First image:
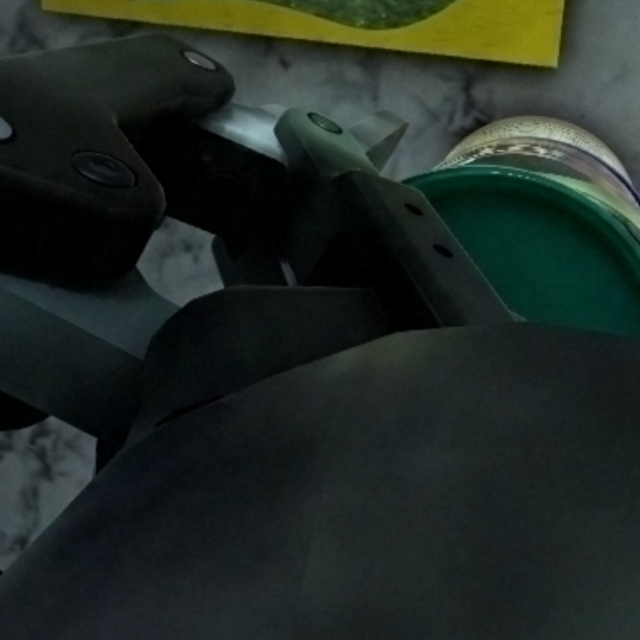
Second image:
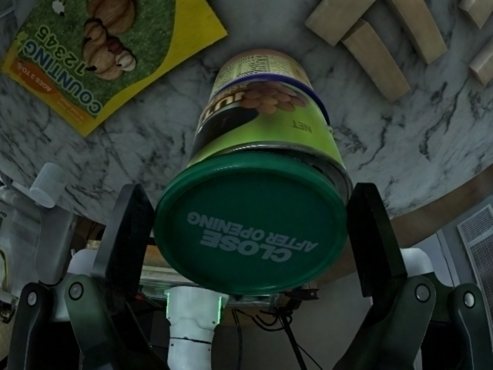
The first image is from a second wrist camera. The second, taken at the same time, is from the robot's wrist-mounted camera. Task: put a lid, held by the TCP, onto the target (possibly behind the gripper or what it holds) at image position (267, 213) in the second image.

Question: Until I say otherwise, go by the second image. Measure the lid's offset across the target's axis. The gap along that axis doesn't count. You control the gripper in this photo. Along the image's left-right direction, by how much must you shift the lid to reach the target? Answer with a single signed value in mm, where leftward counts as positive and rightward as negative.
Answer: -8 mm

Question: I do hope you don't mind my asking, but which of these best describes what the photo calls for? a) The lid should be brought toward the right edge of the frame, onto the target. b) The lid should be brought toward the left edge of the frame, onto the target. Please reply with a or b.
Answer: a

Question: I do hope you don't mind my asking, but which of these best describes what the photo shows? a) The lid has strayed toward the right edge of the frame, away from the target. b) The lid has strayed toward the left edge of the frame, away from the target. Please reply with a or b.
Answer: b

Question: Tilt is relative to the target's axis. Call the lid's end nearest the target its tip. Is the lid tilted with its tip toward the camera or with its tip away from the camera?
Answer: It's tilted 13° with its tip away from the camera.
